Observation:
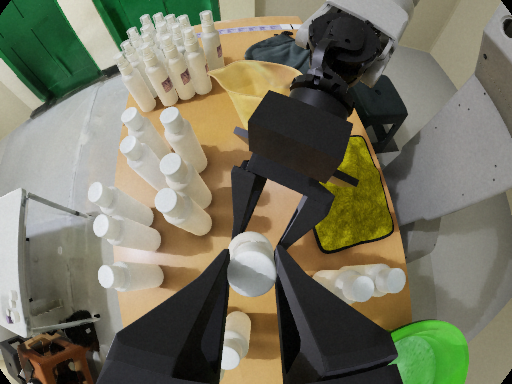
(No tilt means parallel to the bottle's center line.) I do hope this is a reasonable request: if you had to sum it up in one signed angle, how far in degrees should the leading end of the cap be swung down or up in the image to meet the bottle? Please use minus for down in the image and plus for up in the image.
-16°
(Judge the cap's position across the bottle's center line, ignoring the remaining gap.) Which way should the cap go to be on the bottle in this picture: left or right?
left
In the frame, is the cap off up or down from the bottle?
down
